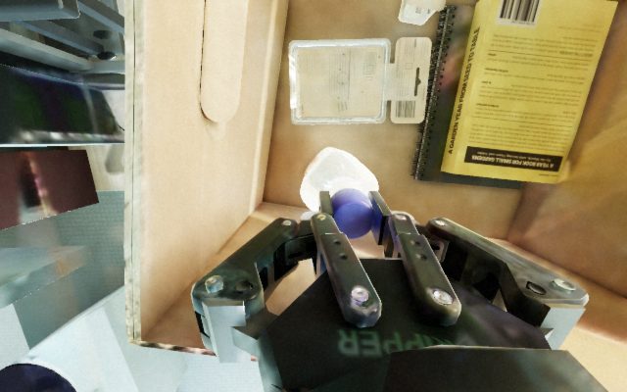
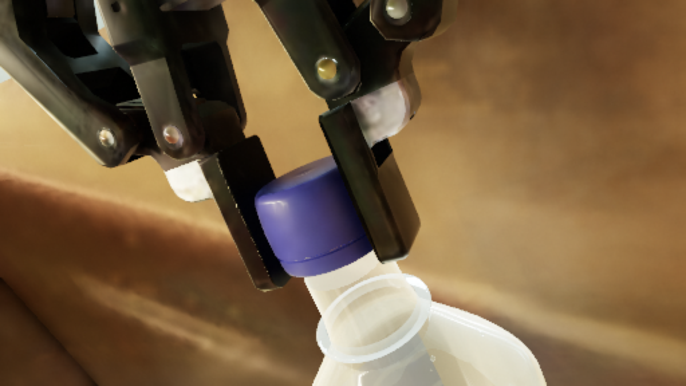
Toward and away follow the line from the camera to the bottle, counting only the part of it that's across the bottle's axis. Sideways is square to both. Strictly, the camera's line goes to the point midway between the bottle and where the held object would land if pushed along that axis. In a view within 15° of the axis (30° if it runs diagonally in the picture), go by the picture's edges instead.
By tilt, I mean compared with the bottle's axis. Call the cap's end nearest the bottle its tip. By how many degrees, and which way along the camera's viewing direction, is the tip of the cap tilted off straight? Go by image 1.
8.8° toward the camera
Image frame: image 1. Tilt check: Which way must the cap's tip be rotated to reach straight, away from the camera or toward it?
The tip must be rotated 8.8° away from the camera.
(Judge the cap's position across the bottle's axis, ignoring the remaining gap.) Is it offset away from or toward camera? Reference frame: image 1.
Away
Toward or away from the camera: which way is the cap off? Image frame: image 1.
Away from the camera
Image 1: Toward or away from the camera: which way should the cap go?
Toward the camera
